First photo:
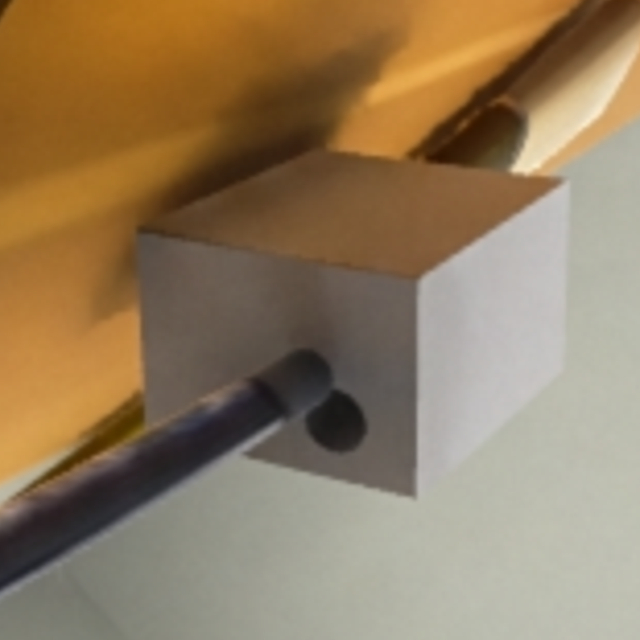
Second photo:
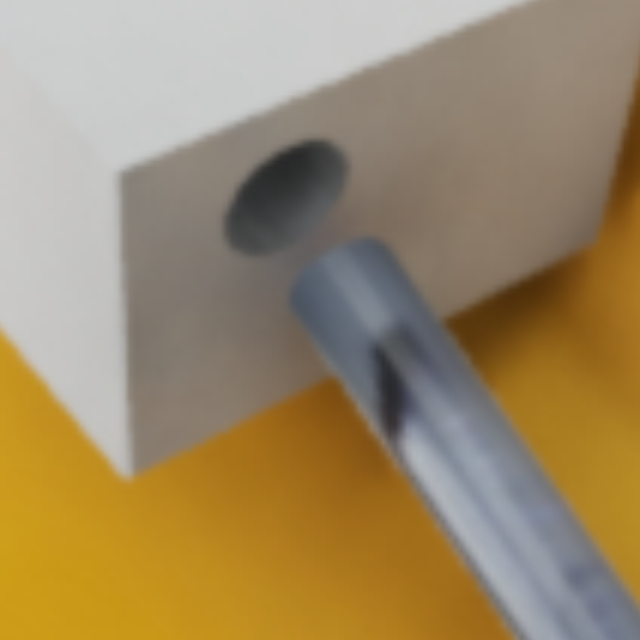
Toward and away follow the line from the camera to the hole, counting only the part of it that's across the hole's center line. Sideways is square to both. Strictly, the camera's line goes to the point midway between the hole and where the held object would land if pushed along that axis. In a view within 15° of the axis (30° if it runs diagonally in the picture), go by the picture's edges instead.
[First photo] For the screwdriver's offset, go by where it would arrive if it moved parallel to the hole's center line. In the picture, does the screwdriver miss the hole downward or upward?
It misses upward in the picture.
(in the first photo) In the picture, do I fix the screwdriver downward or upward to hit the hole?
Fix it downward in the picture.
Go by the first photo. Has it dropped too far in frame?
No
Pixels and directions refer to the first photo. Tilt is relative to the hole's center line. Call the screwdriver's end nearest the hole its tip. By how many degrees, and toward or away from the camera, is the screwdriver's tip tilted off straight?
7 degrees, away from the camera.
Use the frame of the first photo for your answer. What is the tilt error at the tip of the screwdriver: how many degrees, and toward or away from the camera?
7° away from the camera
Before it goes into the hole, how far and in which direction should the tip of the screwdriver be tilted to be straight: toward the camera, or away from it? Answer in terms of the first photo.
7° toward the camera
